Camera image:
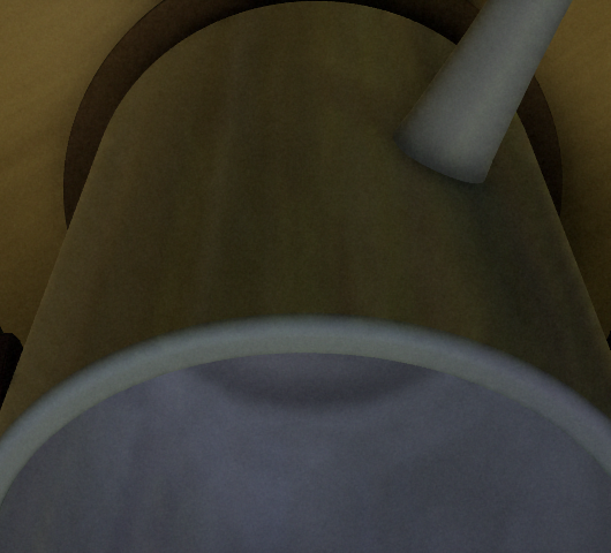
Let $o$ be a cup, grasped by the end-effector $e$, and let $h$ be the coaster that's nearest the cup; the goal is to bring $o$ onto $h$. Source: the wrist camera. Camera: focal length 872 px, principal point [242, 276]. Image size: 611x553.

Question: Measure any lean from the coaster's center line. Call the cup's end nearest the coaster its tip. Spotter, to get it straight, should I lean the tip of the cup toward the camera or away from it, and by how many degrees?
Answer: Away from the camera, 4°

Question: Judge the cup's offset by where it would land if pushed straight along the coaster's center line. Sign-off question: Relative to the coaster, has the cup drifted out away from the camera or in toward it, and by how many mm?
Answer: In toward the camera, 0.9 mm
